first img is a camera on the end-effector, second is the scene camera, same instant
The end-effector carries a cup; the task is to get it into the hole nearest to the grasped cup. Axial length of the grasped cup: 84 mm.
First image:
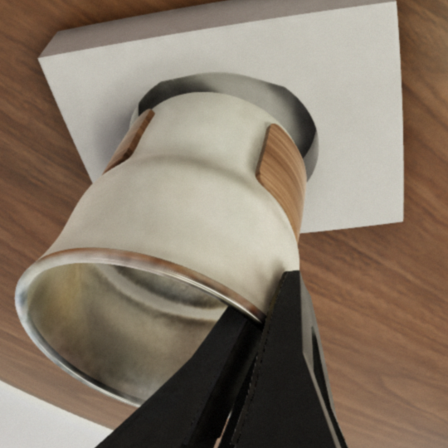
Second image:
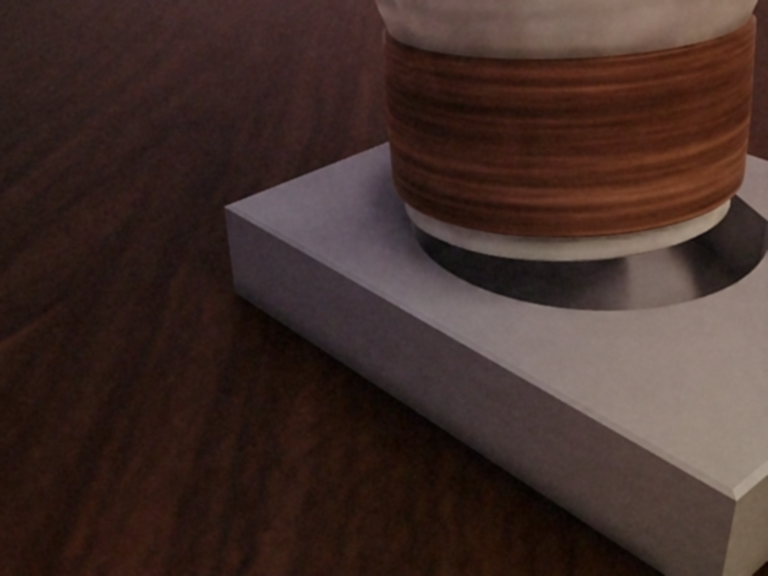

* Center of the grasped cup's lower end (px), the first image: (216, 164)
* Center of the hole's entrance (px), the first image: (222, 149)
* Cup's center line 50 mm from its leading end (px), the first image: (180, 263)
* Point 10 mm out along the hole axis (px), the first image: (220, 166)
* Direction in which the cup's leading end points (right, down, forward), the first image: [0.24, -0.52, 0.82]
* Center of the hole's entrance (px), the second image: (586, 215)
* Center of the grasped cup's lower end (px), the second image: (563, 200)
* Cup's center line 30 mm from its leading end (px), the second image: (563, 53)
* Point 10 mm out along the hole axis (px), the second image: (589, 171)
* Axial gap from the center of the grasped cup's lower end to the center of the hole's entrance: 3.8 mm
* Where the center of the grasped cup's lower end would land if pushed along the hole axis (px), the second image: (562, 216)
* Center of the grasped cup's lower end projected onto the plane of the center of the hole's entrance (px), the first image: (217, 158)
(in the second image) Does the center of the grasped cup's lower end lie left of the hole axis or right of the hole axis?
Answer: Left
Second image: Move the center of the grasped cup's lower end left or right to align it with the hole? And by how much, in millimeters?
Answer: Right, 4.7 mm
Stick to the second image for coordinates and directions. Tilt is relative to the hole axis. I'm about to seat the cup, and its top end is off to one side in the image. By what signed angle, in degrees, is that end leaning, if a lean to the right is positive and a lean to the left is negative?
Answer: -3°
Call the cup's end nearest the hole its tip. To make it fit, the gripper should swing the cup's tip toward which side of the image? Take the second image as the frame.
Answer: Left
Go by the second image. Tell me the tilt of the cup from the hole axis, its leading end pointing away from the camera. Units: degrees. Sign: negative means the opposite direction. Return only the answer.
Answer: -6
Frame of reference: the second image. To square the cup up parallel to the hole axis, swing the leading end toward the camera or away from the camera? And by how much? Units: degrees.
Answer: Away, 6 degrees
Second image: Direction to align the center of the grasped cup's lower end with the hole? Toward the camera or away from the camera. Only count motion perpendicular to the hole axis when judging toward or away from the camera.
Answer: Away
